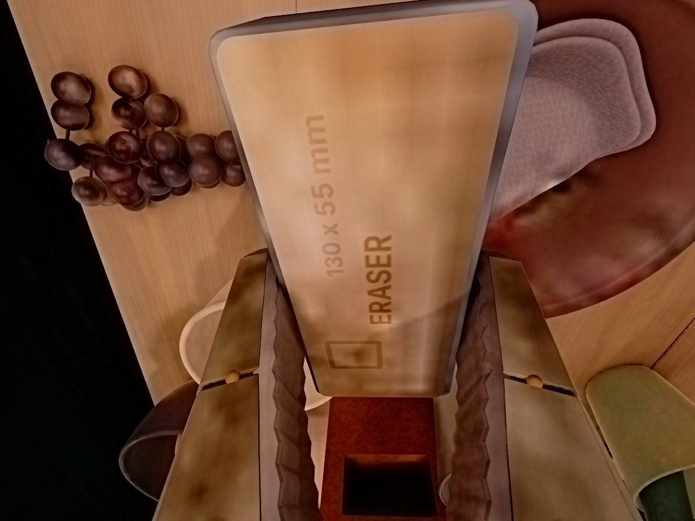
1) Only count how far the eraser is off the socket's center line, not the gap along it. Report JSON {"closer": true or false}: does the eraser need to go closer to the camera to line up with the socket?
{"closer": false}

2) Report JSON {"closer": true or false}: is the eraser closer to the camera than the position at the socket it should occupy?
{"closer": true}

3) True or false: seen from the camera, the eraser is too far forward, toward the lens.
True

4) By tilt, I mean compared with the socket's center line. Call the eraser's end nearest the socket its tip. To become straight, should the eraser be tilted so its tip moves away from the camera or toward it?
It should be tilted so its tip moves toward the camera.

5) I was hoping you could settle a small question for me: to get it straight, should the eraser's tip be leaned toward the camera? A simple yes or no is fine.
Yes

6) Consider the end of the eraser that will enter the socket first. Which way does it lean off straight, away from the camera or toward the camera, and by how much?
Away from the camera, 8.1°
